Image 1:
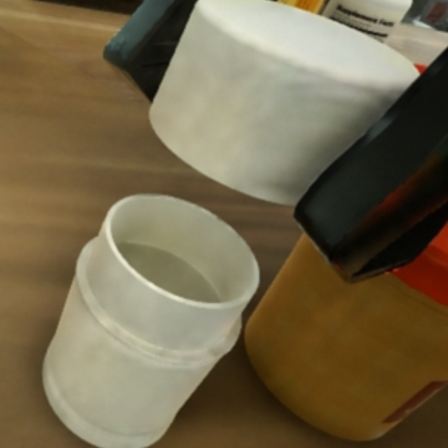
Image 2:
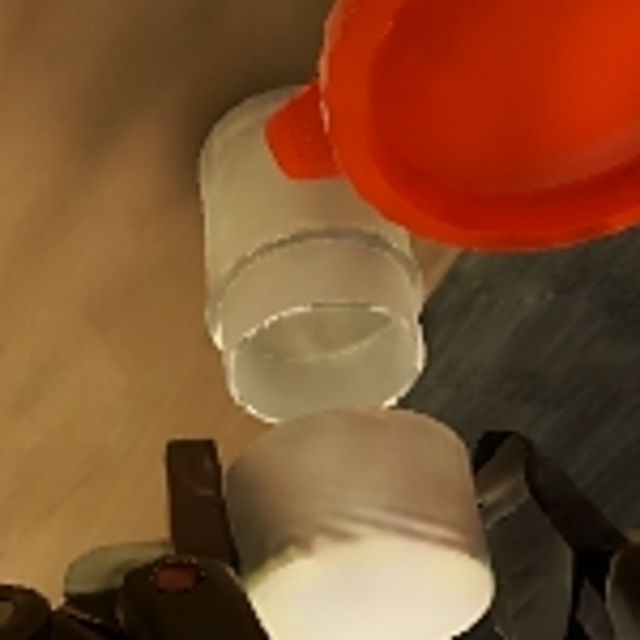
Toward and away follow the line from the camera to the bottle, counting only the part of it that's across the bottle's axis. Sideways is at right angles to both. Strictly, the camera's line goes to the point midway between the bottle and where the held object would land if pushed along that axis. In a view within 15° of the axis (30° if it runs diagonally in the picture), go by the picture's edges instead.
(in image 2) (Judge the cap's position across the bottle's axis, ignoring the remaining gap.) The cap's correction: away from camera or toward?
Away from the camera.

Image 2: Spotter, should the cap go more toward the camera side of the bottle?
No
